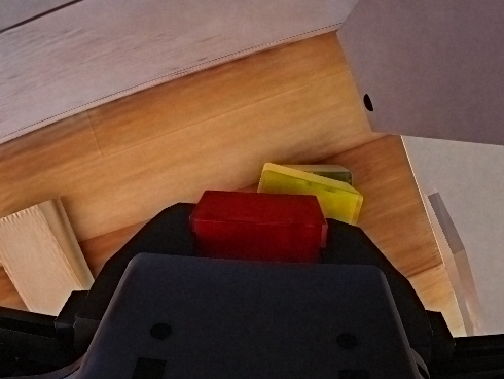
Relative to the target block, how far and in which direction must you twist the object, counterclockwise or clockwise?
Twist it 12° clockwise.

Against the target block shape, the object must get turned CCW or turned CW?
CW

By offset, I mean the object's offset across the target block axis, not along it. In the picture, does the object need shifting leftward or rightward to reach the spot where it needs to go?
It needs shifting rightward.

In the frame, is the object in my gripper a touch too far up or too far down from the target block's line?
down

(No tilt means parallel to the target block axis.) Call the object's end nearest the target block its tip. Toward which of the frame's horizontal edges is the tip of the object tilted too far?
Toward the top edge

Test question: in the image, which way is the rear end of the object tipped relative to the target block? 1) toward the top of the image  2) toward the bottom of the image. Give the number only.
2

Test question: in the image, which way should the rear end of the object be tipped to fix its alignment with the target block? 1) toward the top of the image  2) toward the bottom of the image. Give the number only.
1
